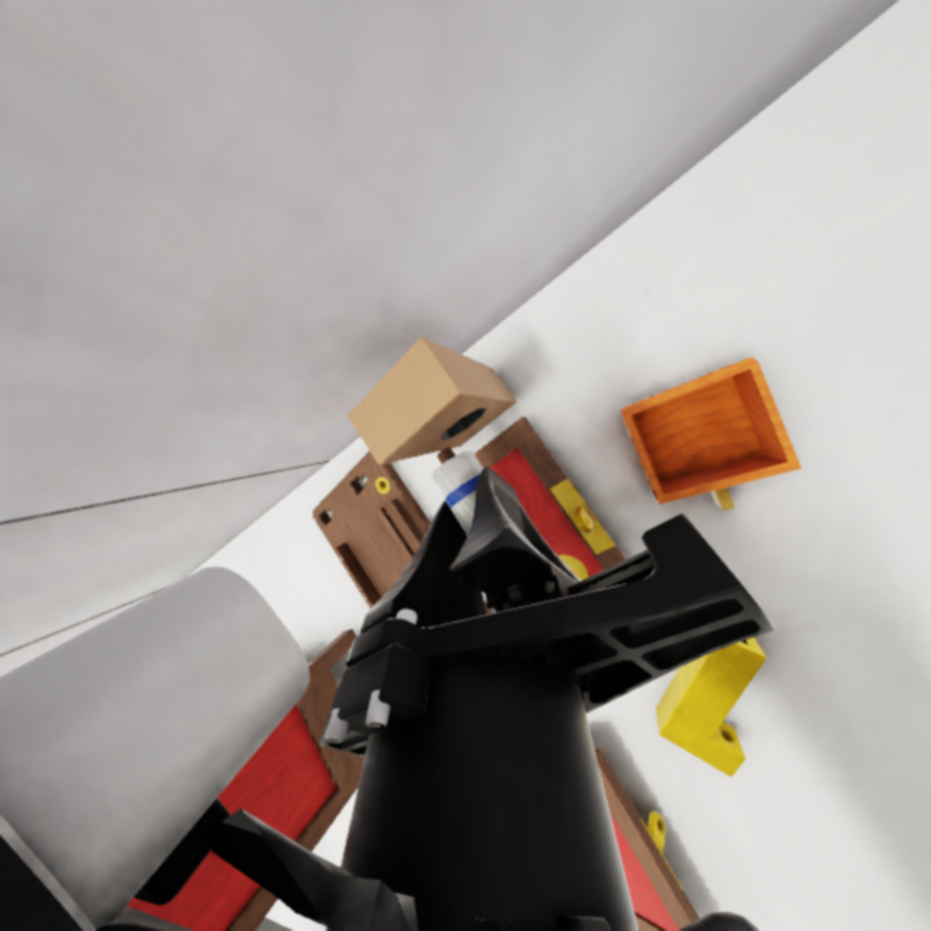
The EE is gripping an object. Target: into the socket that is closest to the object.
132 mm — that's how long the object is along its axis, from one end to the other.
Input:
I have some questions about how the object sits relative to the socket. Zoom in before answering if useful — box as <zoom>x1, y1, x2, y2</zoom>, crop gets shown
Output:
<zoom>330, 350, 510, 530</zoom>
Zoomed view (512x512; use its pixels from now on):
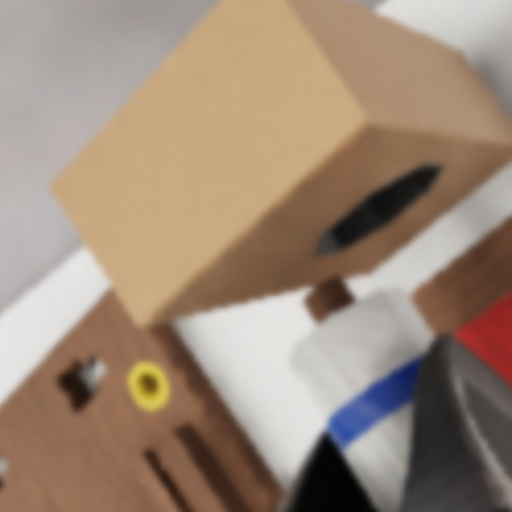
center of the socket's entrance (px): [379, 211]
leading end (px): [321, 289]
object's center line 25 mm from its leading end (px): [392, 401]
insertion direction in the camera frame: [-0.56, -0.82, 0.10]
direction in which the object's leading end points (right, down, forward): [-0.53, -0.83, 0.18]
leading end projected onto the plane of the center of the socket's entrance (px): [303, 261]
